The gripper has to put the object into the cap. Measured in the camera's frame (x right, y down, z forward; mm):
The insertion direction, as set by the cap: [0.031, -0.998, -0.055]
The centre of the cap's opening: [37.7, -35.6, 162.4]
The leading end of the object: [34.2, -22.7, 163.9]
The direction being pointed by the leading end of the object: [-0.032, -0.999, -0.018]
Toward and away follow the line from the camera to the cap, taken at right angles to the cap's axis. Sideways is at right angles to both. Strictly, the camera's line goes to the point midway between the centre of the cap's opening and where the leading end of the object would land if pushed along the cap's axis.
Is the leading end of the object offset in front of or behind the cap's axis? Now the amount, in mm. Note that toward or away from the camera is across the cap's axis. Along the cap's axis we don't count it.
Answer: 0.1 mm behind
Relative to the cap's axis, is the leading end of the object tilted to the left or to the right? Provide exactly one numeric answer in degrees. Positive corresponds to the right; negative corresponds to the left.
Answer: -4
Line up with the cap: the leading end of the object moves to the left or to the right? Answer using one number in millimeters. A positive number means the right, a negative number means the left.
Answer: +3.1
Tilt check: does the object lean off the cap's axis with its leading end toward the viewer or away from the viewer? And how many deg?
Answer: 1° away
